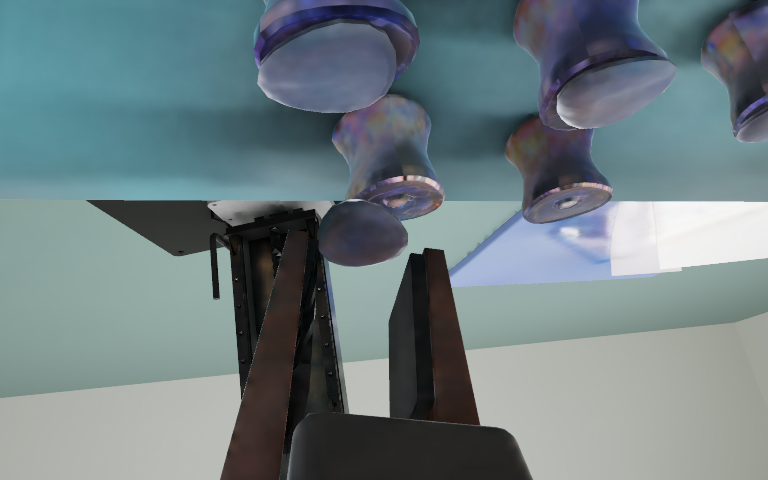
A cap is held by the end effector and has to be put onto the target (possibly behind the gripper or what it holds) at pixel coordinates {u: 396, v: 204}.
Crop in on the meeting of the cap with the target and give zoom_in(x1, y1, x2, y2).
zoom_in(230, 70, 560, 400)
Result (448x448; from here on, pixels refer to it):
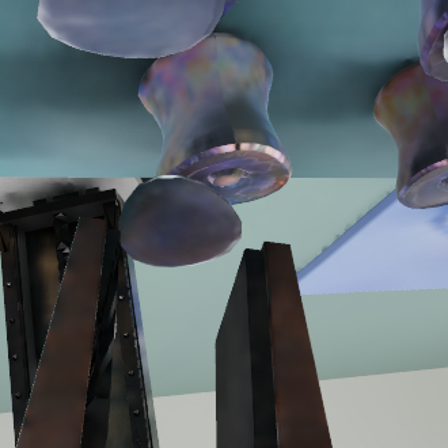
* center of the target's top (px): [226, 181]
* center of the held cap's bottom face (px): [177, 222]
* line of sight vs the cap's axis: 44 deg
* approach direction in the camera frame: [-0.16, -0.92, 0.35]
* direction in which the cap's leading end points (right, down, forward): [-0.01, -0.70, 0.71]
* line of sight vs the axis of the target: 66 deg
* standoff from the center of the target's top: 6.1 mm
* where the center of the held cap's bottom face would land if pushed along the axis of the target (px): [172, 188]
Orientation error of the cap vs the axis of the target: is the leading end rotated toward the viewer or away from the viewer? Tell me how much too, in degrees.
away, 25 deg
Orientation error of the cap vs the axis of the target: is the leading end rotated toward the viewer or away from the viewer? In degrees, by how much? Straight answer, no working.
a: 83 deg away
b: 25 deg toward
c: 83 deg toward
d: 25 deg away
d
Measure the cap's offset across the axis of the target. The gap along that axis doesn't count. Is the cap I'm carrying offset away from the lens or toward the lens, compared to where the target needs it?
It's offset toward the lens.
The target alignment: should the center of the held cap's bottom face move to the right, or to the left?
right
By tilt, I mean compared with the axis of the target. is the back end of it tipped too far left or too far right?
left
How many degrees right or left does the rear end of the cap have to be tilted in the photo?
6° right.
